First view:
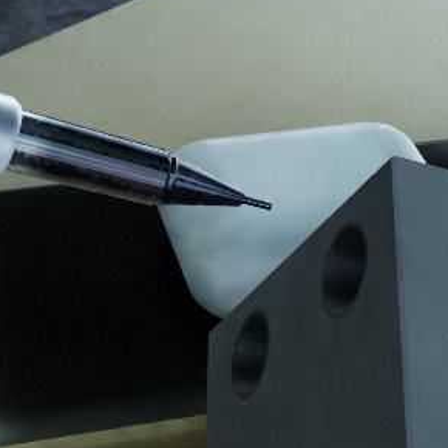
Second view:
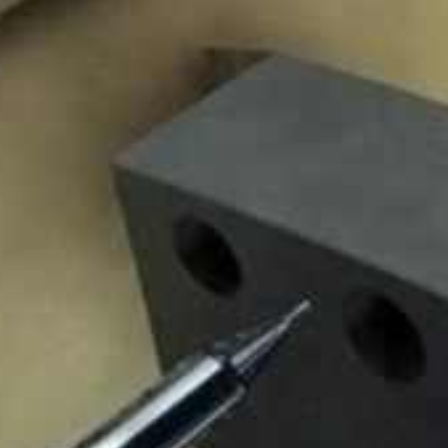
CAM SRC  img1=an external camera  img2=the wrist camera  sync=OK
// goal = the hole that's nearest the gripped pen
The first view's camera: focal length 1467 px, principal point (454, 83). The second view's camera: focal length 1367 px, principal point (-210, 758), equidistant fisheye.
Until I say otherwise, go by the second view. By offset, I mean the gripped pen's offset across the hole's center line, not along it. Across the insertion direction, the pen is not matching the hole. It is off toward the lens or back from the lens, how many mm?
Toward the lens, 4.5 mm.
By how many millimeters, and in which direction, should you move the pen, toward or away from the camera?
4.5 mm away from the camera
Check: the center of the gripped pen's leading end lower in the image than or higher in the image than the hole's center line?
Higher
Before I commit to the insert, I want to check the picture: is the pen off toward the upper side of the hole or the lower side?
It's off toward the upper side in the picture.
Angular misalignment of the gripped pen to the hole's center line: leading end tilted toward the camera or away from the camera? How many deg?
Away, 1°
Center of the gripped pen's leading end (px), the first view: (270, 206)
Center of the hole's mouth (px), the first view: (344, 269)
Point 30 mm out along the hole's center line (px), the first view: (117, 220)
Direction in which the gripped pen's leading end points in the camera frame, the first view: [0.83, 0.27, 0.48]
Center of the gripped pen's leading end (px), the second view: (306, 305)
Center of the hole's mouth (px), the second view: (382, 335)
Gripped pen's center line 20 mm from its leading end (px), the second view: (184, 406)
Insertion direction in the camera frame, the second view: [0.77, -0.62, 0.11]
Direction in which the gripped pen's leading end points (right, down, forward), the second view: [0.76, -0.63, 0.13]
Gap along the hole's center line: 8.9 mm
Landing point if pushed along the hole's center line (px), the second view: (357, 266)
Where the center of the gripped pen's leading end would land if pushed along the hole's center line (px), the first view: (332, 220)
